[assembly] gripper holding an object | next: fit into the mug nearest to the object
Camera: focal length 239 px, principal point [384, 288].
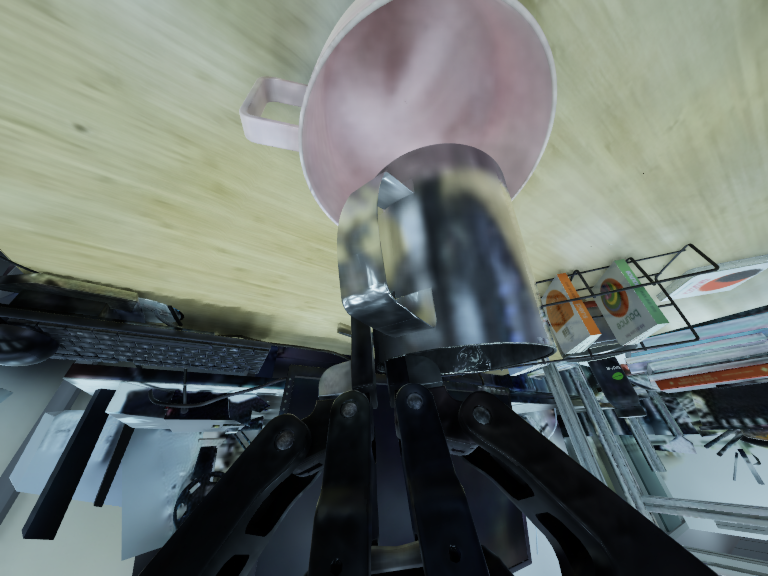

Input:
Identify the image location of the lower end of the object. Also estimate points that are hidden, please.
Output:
[430, 207]
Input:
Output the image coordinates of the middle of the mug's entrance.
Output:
[421, 169]
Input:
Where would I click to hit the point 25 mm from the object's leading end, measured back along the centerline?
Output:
[436, 244]
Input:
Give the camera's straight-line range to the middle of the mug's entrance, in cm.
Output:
14.3 cm
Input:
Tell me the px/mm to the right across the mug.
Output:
2.0
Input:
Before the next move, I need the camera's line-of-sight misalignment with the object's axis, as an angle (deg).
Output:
47 degrees
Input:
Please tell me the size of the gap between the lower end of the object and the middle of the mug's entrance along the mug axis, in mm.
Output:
12 mm
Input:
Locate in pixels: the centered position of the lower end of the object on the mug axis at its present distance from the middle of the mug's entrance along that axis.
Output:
[425, 183]
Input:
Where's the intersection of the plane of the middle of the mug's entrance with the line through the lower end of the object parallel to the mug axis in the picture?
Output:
[427, 194]
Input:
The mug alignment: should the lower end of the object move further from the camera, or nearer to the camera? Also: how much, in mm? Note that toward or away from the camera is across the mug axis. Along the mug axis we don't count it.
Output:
Nearer, 16 mm
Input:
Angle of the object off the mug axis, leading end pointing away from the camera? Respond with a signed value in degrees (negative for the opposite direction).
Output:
-6
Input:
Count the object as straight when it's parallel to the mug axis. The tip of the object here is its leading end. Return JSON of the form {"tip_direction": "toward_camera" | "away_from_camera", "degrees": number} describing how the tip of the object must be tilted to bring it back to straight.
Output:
{"tip_direction": "away_from_camera", "degrees": 6}
